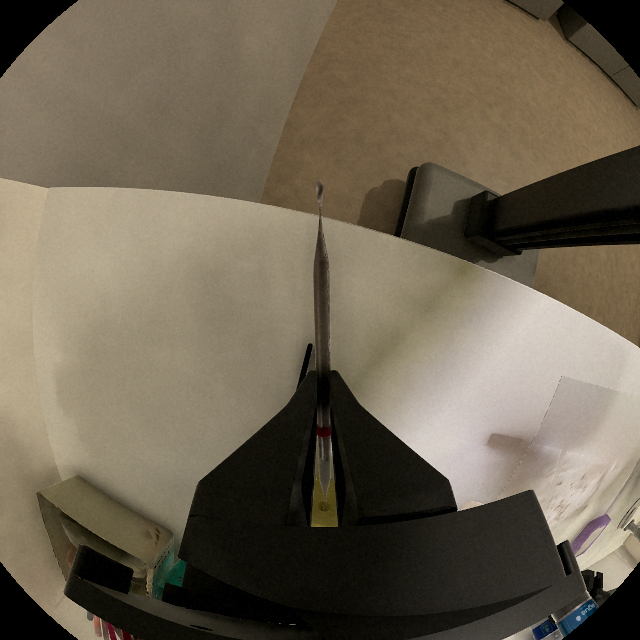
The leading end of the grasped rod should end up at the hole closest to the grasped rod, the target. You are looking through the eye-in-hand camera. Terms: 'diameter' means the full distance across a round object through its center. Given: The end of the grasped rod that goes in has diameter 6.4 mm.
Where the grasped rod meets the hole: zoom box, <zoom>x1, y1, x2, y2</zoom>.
<zoom>270, 460, 370, 560</zoom>
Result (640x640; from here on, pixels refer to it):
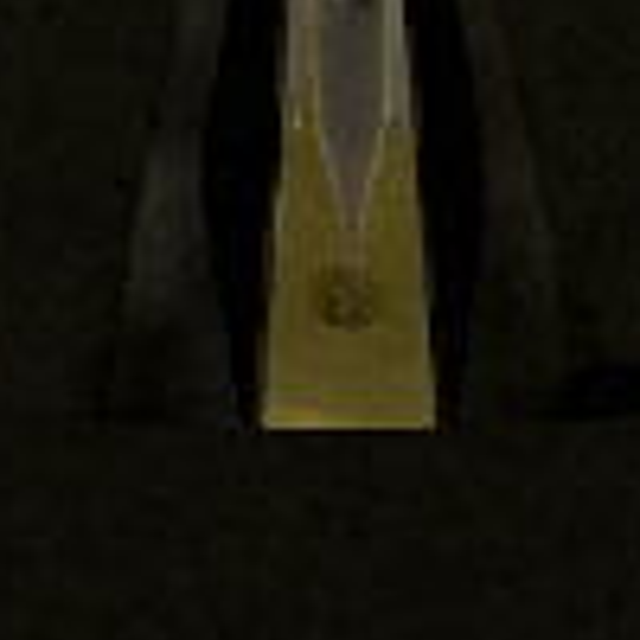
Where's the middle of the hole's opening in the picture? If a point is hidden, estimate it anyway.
[345, 297]
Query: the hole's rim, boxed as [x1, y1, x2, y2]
[302, 266, 389, 329]
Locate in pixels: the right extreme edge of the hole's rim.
[388, 312]
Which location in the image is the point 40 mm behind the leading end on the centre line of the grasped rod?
[350, 69]
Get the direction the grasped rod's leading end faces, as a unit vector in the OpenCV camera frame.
[0.02, 0.96, 0.29]
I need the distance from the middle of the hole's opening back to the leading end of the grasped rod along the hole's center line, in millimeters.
3.0 mm
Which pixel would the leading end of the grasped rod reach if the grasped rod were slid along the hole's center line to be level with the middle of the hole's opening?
[346, 340]
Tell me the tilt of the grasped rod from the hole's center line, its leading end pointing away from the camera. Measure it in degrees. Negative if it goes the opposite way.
11.4
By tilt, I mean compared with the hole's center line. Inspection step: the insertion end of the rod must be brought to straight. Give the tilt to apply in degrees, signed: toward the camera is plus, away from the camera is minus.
11.4°
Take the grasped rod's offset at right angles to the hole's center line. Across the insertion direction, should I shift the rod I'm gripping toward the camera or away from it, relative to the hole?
I should shift it away from the camera.
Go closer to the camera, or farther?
Farther.
